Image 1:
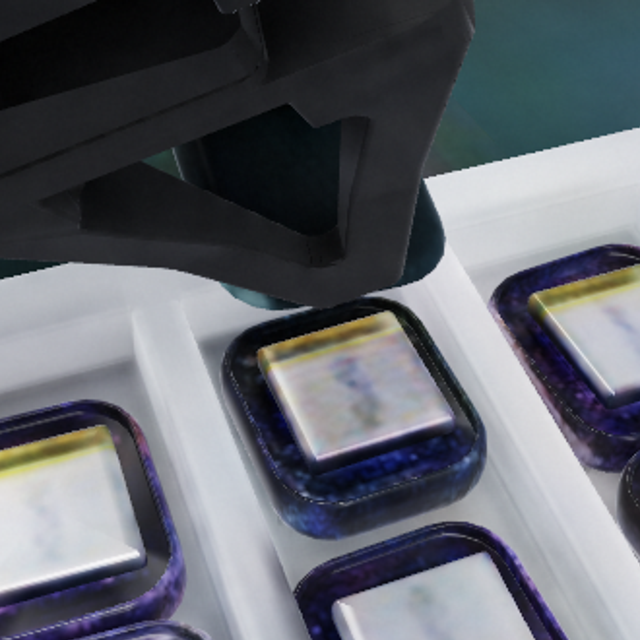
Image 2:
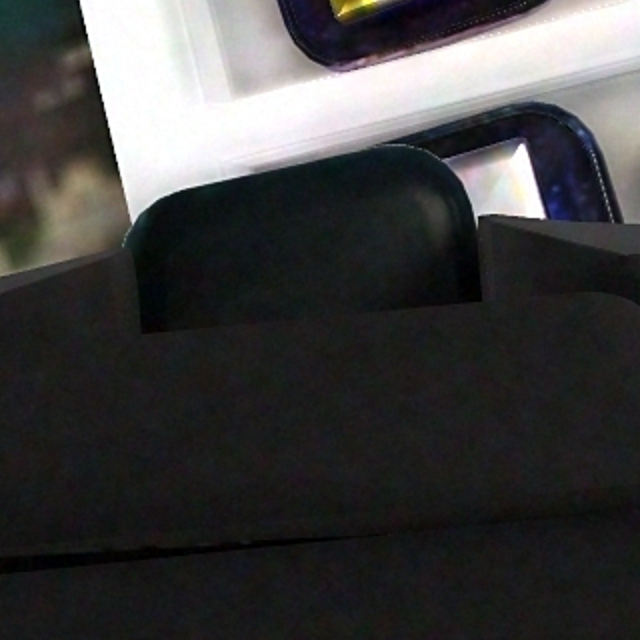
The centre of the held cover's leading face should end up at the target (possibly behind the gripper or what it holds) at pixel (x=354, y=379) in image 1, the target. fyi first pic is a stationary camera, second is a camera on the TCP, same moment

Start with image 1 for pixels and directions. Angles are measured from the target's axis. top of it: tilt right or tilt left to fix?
left

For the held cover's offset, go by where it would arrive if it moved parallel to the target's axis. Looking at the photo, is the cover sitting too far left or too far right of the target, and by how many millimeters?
Too far left, 6.8 mm

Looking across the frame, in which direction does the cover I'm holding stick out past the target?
To the left.

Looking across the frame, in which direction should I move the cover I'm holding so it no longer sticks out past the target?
To the right.

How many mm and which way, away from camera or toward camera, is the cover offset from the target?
13.5 mm away from the camera.

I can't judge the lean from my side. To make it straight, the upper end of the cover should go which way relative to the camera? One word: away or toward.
away

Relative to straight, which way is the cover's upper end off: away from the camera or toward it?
Its upper end is off toward the camera.

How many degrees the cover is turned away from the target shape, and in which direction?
3° clockwise

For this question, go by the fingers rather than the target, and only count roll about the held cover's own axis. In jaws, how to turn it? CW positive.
+7°

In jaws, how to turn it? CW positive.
+7°
